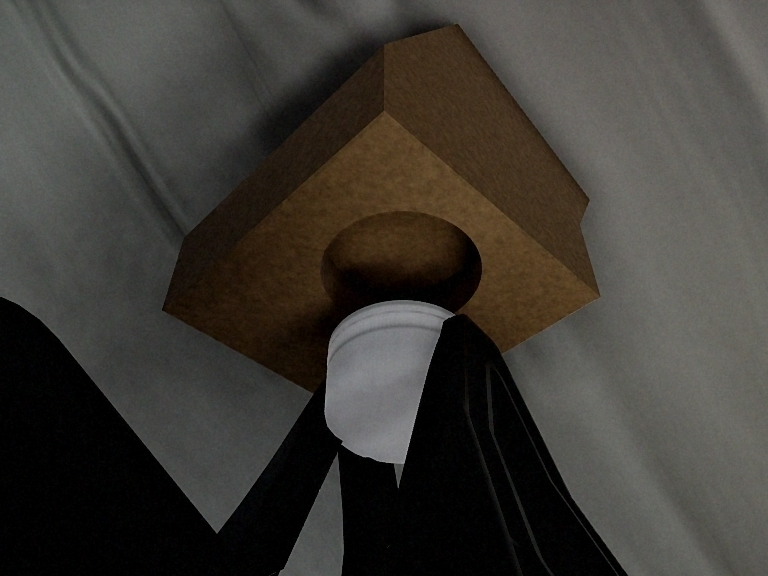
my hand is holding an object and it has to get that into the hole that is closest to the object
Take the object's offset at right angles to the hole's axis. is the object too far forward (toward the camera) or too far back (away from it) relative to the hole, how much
too far back, 12 mm
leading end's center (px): (401, 349)
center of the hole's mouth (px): (400, 273)
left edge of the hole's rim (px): (320, 275)
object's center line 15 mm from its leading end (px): (402, 405)
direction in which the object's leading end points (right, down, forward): [0.00, -0.71, 0.70]
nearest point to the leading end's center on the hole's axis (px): (401, 314)
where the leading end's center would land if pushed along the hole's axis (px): (400, 309)
